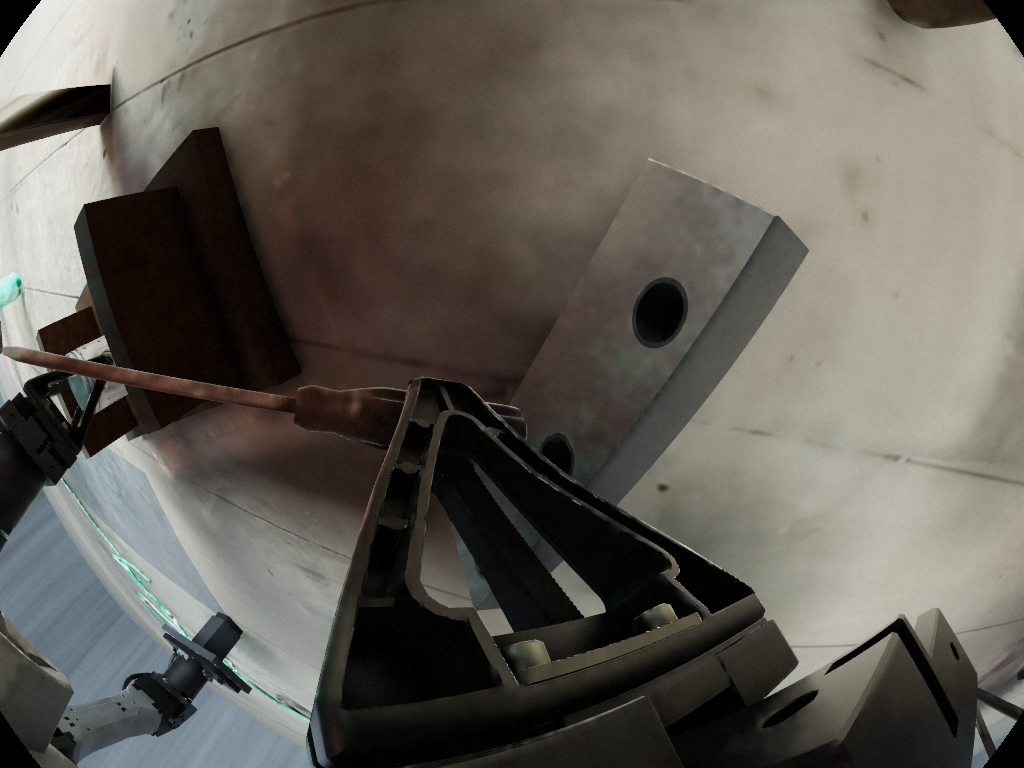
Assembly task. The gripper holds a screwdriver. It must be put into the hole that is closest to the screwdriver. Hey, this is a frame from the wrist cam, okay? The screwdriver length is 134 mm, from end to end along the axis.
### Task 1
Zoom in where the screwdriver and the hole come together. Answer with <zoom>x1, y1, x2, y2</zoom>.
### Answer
<zoom>300, 250, 640, 590</zoom>
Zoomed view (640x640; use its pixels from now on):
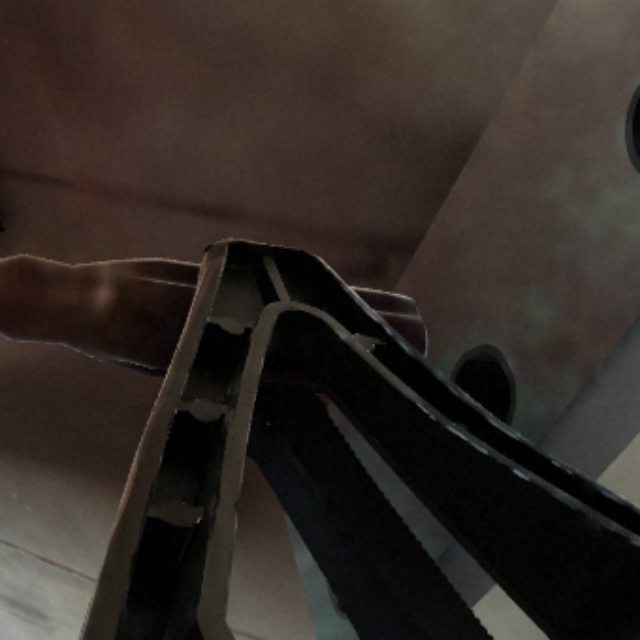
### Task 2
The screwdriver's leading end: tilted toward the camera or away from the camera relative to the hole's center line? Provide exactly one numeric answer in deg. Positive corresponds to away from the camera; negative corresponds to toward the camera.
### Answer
-1
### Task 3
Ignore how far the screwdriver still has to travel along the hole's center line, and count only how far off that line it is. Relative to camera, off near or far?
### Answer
Near
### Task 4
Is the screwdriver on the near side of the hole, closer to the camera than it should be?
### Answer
Yes
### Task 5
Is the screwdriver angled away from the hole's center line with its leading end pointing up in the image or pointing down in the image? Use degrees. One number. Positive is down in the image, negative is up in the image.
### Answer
-1
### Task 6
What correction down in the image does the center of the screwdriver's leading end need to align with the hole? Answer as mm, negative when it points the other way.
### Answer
6.8
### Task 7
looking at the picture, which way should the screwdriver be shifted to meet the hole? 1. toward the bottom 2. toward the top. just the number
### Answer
1
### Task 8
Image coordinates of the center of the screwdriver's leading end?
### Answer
(410, 348)
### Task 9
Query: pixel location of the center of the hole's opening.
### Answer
(478, 402)
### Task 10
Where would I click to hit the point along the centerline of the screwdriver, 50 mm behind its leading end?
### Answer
(33, 300)
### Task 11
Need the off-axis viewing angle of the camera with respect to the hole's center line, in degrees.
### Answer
53 degrees
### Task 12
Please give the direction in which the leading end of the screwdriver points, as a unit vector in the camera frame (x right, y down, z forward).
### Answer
[0.86, 0.15, 0.48]
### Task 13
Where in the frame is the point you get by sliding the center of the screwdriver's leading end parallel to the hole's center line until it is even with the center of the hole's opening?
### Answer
(491, 357)
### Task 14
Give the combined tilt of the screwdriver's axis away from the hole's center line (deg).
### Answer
1 degree
